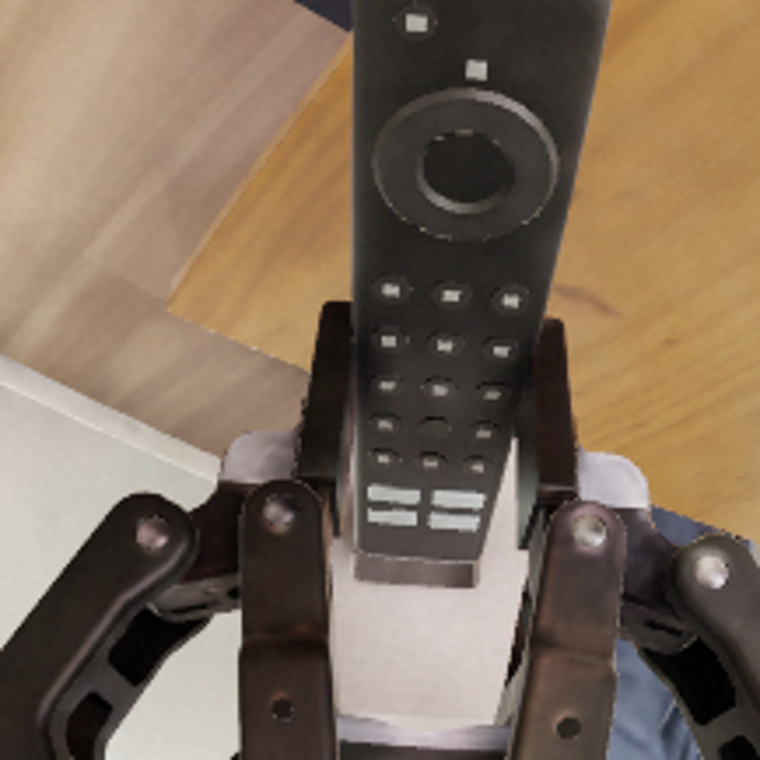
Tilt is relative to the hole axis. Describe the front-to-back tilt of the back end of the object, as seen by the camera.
Leaning away from the camera

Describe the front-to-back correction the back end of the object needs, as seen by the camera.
Leaning toward the camera

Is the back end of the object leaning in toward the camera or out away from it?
away

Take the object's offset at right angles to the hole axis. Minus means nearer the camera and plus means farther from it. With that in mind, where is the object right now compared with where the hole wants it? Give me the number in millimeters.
+5 mm

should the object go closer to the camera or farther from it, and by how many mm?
closer to the camera, 5 mm

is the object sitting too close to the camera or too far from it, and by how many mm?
too far from the camera, 5 mm
